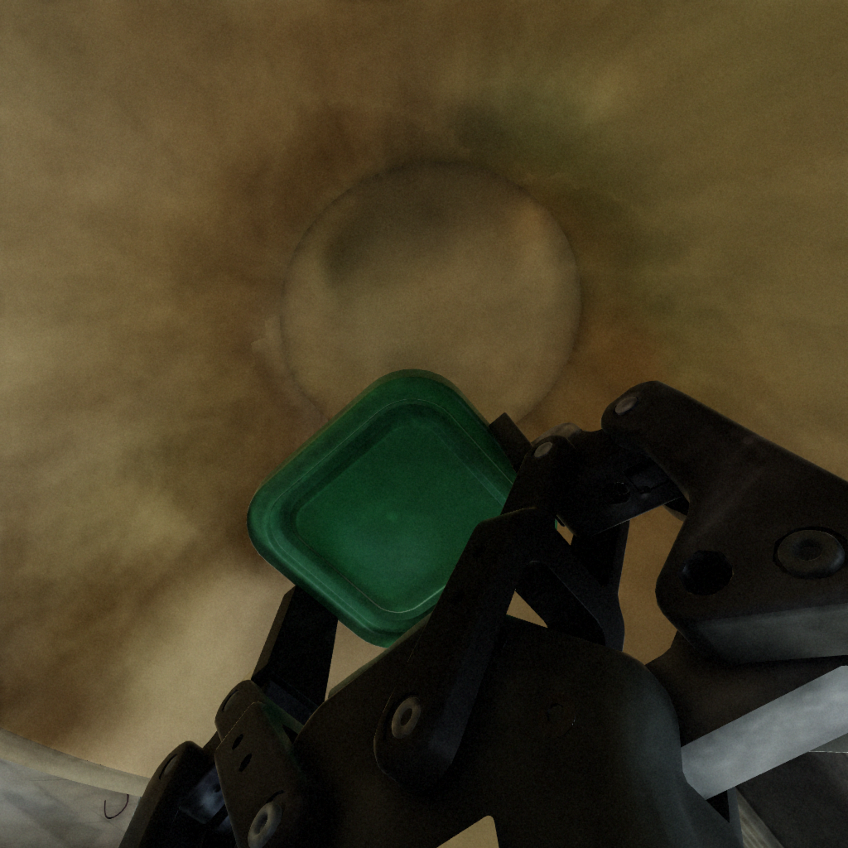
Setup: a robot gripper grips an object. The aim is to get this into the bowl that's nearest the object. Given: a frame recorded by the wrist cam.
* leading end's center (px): (404, 514)
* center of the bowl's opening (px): (471, 421)
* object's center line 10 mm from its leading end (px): (404, 530)
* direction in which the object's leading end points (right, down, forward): [-0.04, -0.34, 0.94]
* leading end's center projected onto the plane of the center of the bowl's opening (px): (403, 485)
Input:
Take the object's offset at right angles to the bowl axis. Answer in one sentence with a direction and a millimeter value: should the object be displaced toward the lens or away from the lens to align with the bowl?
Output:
It should be displaced 24.7 mm toward the lens.
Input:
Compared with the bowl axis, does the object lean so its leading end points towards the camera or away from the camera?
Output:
away
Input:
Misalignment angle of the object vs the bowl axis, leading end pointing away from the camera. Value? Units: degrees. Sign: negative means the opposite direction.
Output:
15
